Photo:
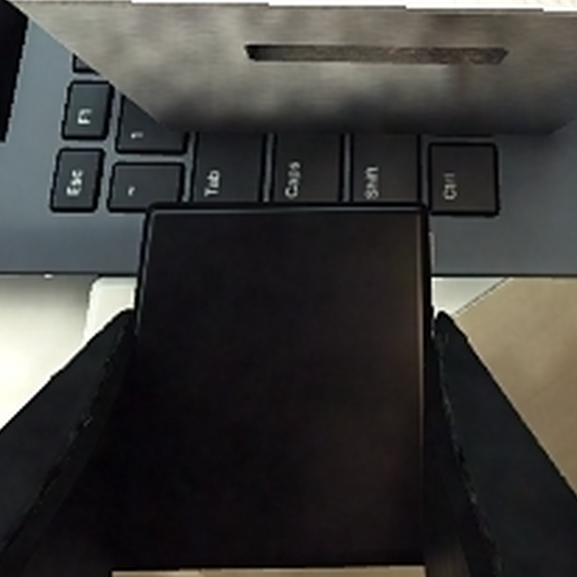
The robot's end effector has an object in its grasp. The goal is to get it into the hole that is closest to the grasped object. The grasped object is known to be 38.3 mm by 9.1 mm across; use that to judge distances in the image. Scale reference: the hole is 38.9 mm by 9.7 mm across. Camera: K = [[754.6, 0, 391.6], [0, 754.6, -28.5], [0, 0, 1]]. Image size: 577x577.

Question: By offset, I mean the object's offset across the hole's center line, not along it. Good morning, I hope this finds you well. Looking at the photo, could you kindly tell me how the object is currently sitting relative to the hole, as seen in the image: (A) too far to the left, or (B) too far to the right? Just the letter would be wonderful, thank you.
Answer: A
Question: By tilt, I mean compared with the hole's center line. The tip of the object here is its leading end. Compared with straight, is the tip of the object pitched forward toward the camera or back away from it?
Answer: The tip is pitched back away from the camera.
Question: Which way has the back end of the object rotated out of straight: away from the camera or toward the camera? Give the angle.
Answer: Toward the camera, 3°
